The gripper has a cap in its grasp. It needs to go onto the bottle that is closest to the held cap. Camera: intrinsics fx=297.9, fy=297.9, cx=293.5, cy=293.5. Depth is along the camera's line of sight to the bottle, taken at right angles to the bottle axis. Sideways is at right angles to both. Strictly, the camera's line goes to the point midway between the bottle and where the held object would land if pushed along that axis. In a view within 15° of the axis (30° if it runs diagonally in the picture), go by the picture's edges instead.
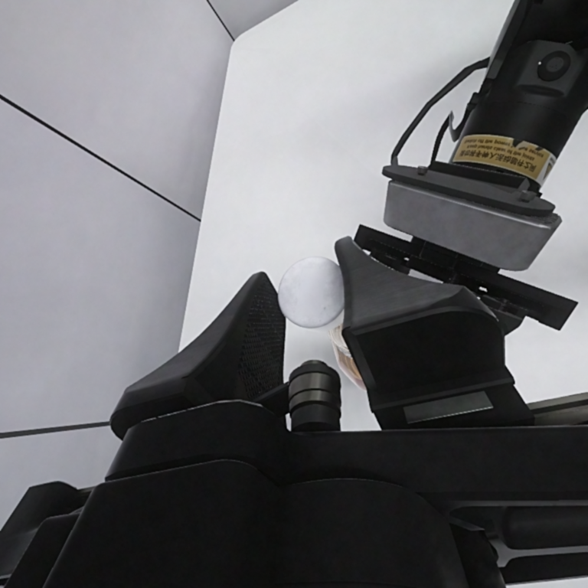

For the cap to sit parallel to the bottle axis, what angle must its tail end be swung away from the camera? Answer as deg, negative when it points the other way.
7

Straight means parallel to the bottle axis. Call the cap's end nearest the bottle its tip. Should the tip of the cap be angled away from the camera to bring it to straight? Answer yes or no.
no

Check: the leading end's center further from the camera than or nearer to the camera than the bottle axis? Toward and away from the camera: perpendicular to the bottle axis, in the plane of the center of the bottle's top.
further

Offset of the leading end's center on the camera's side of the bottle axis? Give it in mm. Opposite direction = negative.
-16.5
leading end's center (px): [319, 297]
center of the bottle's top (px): [353, 323]
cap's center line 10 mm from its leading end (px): [312, 292]
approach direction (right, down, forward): [0.48, 0.25, 0.84]
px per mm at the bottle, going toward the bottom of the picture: 2.3
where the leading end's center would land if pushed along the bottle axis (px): [325, 301]
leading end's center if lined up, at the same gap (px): [348, 320]
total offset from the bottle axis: 16.6 mm
